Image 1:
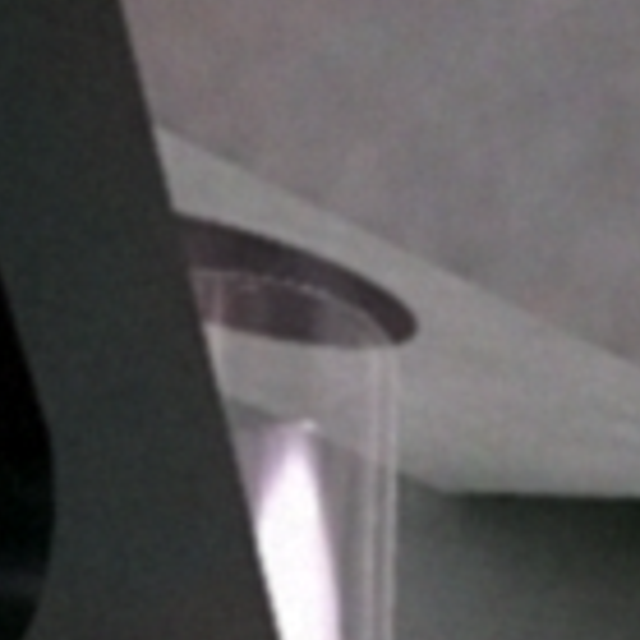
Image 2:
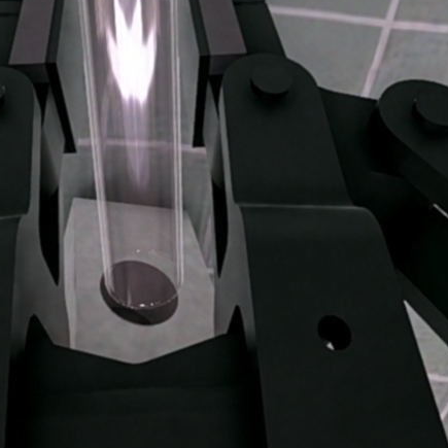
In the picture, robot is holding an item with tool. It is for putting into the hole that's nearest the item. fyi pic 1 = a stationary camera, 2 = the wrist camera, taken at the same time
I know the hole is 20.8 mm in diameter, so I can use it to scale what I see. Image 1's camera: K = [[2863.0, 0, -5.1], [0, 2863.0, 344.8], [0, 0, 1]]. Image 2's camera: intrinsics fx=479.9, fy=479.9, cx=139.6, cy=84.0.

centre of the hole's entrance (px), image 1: (222, 278)
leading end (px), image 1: (203, 351)
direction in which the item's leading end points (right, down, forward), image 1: [0.08, -0.91, 0.41]
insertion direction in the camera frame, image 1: [0.29, -0.94, 0.20]
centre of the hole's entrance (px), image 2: (139, 290)
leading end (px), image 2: (144, 278)
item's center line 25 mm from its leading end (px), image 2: (139, 196)
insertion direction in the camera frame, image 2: [-0.24, 0.89, 0.38]
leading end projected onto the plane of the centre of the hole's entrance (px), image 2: (140, 289)
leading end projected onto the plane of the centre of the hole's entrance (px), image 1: (223, 281)

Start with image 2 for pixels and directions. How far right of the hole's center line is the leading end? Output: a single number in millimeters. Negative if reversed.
0.2

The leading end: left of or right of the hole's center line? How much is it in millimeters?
0.2 mm right

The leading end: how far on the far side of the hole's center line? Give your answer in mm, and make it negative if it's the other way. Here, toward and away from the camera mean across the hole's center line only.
0.5

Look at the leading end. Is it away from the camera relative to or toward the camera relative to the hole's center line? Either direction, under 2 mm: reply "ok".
ok

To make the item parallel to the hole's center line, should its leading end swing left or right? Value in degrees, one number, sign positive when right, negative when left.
-17

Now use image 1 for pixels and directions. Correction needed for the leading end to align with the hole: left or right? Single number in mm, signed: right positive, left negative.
-0.1
